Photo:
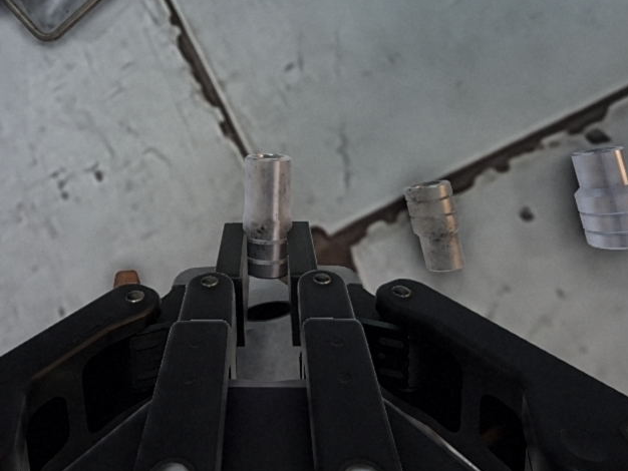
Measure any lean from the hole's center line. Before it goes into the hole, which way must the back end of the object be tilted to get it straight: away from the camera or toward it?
The back end must be tilted 8° away from the camera.
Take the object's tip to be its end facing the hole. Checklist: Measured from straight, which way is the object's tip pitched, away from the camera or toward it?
The tip is pitched 8° away from the camera.
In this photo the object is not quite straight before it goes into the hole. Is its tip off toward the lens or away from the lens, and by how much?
Away from the lens, 8°
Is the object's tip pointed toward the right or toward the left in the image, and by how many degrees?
Toward the left, 10°
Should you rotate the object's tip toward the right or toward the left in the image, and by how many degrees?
Toward the right, 10°
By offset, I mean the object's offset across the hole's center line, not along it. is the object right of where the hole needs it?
yes
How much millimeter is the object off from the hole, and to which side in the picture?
2.0 mm to the right
